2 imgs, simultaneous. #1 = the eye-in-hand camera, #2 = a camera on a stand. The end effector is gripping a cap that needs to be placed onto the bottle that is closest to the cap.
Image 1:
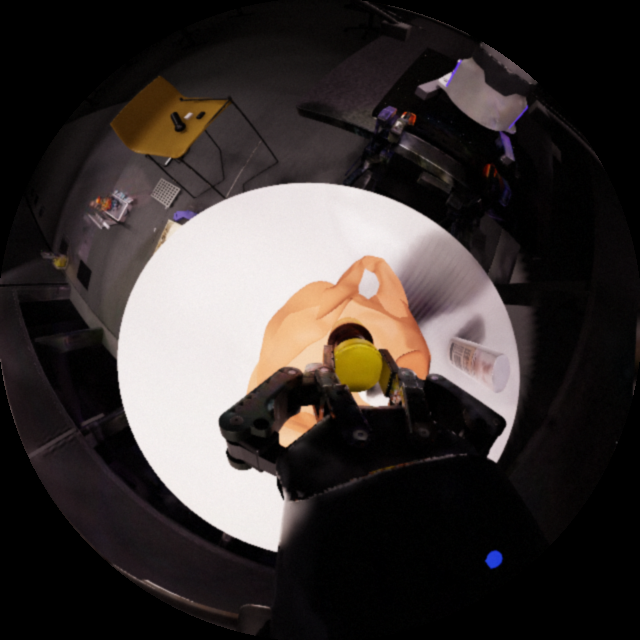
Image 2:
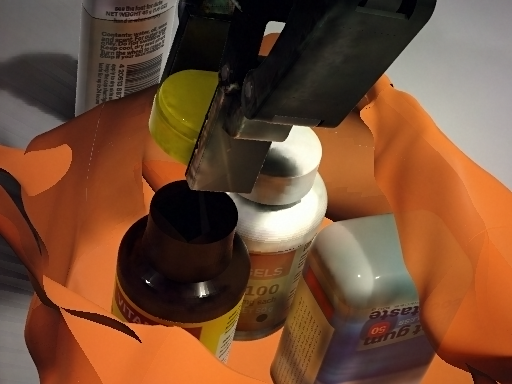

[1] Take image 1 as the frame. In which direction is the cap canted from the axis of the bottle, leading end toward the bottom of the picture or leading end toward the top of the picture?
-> Up

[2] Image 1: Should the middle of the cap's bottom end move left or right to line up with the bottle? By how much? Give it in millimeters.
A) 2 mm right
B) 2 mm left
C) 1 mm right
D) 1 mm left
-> D

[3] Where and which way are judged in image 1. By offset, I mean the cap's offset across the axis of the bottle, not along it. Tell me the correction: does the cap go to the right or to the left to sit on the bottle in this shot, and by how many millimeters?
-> To the left, 1 millimeter

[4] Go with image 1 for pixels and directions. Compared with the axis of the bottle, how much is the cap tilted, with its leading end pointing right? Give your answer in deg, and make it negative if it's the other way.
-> -4

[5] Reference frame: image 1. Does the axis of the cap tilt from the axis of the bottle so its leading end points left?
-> Yes
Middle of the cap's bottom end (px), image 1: [355, 362]
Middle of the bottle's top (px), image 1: [351, 352]
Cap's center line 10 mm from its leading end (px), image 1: [356, 368]
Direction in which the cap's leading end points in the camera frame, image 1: [0.01, -0.26, 0.97]
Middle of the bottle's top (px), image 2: [194, 211]
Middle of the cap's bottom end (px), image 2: [207, 136]
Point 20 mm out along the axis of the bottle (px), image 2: [202, 171]
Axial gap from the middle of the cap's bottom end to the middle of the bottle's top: 35 mm
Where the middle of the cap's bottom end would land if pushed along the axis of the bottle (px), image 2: [193, 209]
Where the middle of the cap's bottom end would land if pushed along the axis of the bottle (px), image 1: [352, 352]
